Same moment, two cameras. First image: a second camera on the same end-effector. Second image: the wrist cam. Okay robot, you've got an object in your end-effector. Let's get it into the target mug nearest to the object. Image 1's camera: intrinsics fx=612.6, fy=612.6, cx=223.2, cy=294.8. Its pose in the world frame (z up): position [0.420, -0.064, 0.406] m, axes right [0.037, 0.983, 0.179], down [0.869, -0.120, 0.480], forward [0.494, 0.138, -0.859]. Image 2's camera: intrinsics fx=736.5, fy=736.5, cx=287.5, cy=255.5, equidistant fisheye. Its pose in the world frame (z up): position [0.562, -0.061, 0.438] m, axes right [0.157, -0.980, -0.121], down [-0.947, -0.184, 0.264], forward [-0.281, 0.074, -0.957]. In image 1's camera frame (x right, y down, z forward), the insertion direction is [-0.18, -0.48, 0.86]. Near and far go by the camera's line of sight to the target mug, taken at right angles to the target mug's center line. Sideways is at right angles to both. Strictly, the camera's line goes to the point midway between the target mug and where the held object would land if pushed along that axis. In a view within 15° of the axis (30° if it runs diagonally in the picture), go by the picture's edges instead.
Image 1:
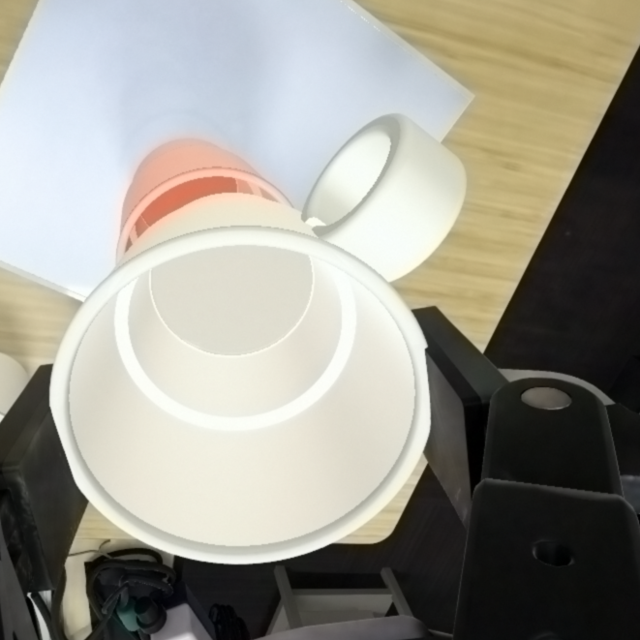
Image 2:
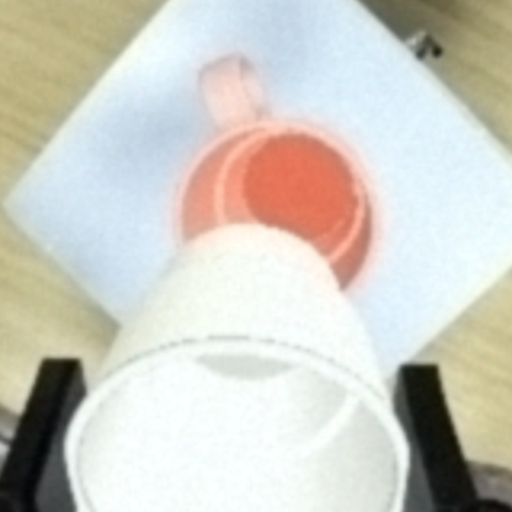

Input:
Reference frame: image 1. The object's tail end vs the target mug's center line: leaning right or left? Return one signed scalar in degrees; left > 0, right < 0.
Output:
+6

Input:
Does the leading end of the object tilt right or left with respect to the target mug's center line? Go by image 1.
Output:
Right

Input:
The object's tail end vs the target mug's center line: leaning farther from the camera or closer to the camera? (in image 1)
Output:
Closer

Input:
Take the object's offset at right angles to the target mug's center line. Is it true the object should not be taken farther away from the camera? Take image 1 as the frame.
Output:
No

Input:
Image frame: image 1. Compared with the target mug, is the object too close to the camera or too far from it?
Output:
Too close
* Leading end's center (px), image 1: (231, 279)
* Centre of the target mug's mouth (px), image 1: (213, 262)
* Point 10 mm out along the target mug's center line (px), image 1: (218, 275)
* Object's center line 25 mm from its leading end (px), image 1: (234, 316)
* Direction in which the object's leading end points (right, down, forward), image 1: [-0.02, -0.36, 0.93]
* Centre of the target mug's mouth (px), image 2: (274, 224)
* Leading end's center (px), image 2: (248, 307)
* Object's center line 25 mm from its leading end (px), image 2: (244, 362)
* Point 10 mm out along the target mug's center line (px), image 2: (269, 232)
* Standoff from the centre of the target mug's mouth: 37.1 mm
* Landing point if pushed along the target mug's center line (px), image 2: (270, 266)
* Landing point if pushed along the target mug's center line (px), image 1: (209, 225)

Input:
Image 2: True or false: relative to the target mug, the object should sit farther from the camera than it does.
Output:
False

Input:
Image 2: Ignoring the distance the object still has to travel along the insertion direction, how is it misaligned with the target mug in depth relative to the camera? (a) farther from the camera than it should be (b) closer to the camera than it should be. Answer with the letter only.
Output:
a
